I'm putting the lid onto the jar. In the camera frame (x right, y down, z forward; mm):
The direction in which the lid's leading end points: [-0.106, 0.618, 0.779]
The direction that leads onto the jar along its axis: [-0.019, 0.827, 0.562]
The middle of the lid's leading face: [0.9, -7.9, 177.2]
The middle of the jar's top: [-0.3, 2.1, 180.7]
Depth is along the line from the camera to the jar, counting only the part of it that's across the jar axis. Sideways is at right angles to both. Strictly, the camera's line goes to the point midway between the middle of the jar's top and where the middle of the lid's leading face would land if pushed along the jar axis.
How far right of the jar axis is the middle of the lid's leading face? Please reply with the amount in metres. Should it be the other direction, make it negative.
0.0010

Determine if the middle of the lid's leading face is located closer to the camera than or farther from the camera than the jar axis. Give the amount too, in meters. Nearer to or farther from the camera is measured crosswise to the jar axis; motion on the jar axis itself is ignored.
0.0027 m farther

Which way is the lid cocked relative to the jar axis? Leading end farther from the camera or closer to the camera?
farther

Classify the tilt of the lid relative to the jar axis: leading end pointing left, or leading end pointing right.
left
